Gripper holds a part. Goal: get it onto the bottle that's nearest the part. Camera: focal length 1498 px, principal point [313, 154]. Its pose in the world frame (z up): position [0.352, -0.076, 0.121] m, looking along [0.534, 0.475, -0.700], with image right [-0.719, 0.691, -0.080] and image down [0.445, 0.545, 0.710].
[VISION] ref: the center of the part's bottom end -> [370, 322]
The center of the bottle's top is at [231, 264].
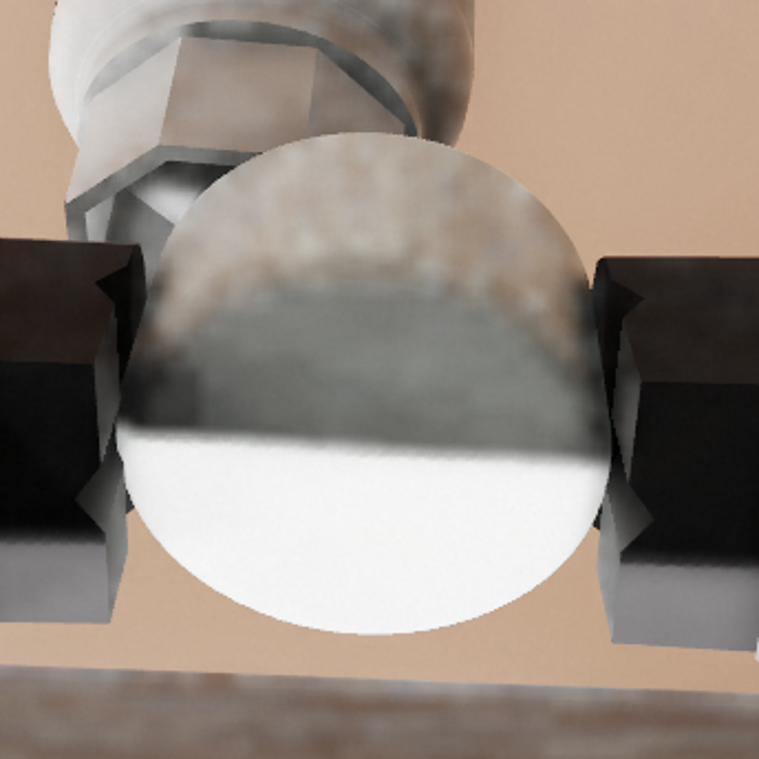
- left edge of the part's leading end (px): [152, 295]
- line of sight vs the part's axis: 36°
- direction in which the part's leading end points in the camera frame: [0.08, -0.50, 0.86]
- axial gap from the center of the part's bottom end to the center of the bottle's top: 4.1 mm
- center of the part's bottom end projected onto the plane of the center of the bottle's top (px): [373, 275]
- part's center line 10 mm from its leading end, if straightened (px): [362, 449]
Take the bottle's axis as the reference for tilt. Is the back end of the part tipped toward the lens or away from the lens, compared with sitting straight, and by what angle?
Toward the lens, 15°
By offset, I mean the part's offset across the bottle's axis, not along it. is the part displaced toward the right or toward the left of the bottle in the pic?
toward the right
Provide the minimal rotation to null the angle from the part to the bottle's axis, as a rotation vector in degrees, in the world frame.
[-11, 11, 0]
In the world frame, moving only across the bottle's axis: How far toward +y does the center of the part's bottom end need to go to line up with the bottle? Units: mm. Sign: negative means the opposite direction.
-7.0
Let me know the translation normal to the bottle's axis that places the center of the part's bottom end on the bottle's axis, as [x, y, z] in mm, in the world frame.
[7.0, -7.0, 0.0]
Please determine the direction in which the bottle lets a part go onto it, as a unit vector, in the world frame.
[0.00, 0.00, -1.00]
